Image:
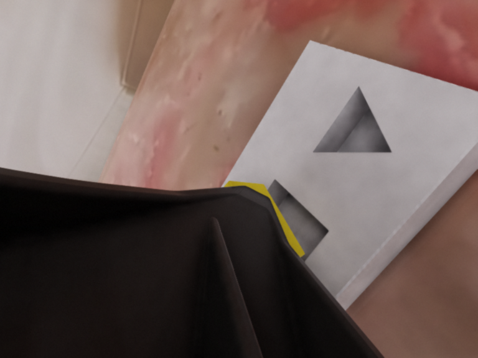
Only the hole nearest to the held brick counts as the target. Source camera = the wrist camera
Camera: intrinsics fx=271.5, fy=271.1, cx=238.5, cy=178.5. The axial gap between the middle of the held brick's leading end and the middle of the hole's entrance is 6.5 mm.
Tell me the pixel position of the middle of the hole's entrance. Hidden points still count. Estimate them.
[276, 233]
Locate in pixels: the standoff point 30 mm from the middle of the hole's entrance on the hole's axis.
[221, 228]
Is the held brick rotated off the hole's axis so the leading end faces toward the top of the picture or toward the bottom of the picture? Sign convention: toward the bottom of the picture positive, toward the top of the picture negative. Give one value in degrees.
-7
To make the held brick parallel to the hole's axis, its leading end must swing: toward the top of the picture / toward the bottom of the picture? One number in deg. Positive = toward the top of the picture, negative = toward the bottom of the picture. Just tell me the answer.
-7
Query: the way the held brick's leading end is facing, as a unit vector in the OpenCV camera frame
[0.71, 0.08, 0.70]
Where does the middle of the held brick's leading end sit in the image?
[257, 238]
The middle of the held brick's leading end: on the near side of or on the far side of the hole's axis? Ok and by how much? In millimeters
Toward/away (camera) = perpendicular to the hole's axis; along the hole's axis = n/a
far side, 4 mm
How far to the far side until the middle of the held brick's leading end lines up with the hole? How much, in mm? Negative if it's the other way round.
-4
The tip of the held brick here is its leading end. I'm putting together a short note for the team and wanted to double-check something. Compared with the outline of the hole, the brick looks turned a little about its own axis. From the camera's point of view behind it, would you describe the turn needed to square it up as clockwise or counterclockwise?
Counterclockwise
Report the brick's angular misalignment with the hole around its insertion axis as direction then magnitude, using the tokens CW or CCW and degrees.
CW 15
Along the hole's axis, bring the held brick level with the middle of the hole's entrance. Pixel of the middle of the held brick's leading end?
[267, 239]
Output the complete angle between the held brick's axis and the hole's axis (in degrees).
7 degrees
